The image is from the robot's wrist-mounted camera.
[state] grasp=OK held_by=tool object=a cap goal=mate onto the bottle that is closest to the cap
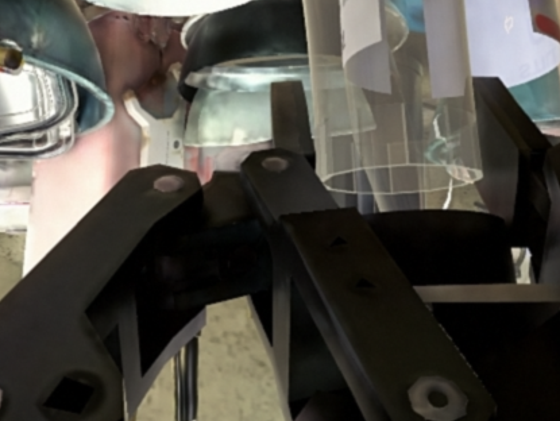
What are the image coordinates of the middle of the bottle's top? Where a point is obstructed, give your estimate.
(398, 180)
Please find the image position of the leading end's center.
(402, 230)
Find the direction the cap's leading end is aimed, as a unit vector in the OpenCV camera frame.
[-0.03, -0.91, 0.41]
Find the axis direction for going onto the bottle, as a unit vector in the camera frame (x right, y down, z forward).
[-0.02, -0.94, 0.34]
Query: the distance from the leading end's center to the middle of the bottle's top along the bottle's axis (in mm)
10.8
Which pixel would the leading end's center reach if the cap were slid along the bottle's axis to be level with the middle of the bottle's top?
(398, 177)
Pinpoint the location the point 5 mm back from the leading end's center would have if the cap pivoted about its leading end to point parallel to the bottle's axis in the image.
(404, 255)
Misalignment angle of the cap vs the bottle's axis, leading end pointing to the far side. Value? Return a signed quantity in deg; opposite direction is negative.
4
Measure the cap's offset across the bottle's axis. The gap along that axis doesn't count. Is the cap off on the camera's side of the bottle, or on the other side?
the camera's side
